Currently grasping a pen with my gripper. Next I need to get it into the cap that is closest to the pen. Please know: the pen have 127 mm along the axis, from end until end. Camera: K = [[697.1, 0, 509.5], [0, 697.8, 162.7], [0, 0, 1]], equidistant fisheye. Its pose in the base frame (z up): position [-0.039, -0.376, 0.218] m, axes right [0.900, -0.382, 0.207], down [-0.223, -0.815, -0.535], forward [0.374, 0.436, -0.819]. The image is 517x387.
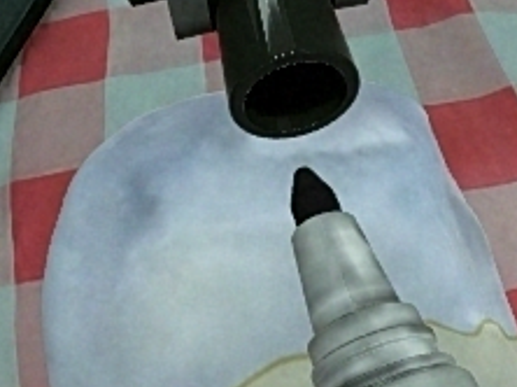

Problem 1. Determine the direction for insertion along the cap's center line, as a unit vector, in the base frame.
[0.00, 1.00, 0.00]
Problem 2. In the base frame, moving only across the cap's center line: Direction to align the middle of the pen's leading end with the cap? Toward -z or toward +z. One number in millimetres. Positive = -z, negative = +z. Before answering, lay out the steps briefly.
Move to the right ≈ 1.6 mm, along [0.99, 0.00, 0.12]
Move further from the camera ≈ 2.8 mm, along [0.12, 0.00, -0.99]
z: 1.6 × 0.12 + 2.8 × -0.99 = -2.6 mm
=> 2.6
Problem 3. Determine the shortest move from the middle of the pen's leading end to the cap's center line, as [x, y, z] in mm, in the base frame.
[1.9, 0.0, -2.6]
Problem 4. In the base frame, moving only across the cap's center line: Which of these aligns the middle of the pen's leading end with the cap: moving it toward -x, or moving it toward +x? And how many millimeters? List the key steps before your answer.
Move to the right ≈ 1.6 mm, along [0.99, 0.00, 0.12]
Move further from the camera ≈ 2.8 mm, along [0.12, 0.00, -0.99]
x: 1.6 × 0.99 + 2.8 × 0.12 = 1.9 mm
=> +x, 1.9 mm
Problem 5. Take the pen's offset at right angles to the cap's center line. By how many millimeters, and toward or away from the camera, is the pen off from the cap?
2.8 mm toward the camera.
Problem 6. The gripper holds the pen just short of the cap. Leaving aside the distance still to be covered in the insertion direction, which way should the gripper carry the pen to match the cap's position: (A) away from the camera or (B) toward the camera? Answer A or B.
A
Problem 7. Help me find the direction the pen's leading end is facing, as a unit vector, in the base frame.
[-0.05, 1.00, -0.02]
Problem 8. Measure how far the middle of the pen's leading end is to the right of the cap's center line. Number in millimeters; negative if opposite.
-1.6
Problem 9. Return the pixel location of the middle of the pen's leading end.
[301, 170]
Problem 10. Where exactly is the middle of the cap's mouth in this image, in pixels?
[296, 99]
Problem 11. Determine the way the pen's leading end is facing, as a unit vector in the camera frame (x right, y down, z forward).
[-0.43, -0.79, 0.43]
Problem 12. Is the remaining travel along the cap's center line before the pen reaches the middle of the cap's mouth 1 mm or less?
No
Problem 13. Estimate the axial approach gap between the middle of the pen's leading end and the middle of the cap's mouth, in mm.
11.5 mm
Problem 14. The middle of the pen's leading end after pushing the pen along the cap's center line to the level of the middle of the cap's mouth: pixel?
[279, 88]
